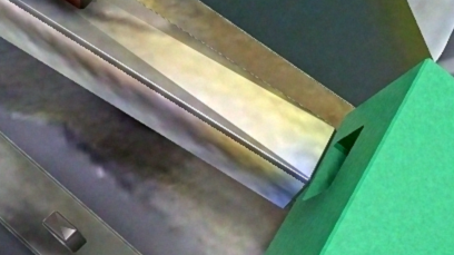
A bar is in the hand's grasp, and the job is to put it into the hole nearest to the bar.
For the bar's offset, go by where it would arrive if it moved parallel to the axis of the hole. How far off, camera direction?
3.2 mm too close to the camera.
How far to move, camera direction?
3.2 mm away from the camera.
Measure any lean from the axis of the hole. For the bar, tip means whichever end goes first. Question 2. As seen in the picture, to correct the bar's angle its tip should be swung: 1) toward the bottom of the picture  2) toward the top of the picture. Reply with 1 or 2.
1
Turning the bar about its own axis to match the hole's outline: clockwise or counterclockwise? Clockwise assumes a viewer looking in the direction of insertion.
Clockwise
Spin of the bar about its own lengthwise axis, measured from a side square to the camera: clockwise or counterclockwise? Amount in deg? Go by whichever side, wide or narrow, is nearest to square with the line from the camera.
Counterclockwise, 35°
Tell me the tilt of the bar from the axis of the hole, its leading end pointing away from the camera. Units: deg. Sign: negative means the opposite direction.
-5
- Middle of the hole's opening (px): (332, 164)
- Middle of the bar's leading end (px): (312, 170)
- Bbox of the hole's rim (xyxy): [300, 123, 365, 202]
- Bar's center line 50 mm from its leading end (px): (124, 52)
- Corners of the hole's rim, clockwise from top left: (335, 143), (365, 123), (328, 188), (300, 202)
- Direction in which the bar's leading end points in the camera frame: [0.84, 0.53, 0.12]
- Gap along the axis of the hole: 3.7 mm
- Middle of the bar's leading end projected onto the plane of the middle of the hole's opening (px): (325, 179)
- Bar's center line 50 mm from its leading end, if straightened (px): (129, 38)
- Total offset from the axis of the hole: 5.0 mm
